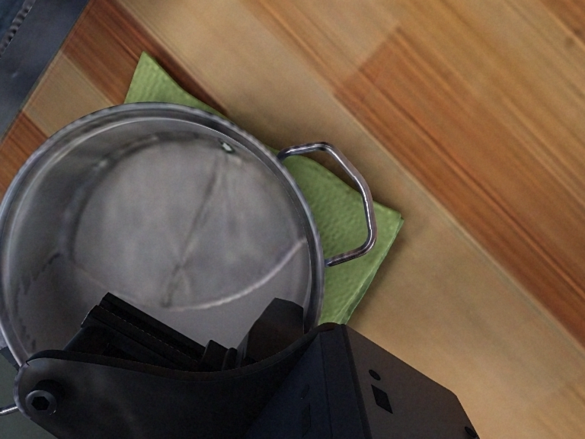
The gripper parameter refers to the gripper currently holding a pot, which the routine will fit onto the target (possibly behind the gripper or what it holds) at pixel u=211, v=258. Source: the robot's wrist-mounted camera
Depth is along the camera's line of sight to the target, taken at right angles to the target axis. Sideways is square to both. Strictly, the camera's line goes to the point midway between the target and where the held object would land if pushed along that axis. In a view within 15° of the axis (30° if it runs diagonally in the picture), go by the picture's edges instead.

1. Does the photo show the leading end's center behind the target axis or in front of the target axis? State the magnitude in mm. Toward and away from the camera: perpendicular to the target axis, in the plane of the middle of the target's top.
2 mm behind
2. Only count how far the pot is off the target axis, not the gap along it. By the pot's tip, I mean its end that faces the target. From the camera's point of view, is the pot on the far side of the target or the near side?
The far side
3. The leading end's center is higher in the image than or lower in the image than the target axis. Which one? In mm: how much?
5 mm higher
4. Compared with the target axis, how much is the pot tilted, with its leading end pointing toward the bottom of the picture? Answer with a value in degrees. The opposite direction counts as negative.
2
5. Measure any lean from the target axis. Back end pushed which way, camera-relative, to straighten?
Away from the camera.
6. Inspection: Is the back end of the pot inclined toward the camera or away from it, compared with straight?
The back end is inclined 14° toward the camera.
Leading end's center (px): (183, 260)
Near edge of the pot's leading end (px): (285, 192)
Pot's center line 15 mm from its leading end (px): (169, 267)
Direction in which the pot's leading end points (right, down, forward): [0.08, -0.07, 0.99]
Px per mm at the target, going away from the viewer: 2.4
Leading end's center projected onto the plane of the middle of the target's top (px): (200, 249)
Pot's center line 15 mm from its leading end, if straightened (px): (161, 274)
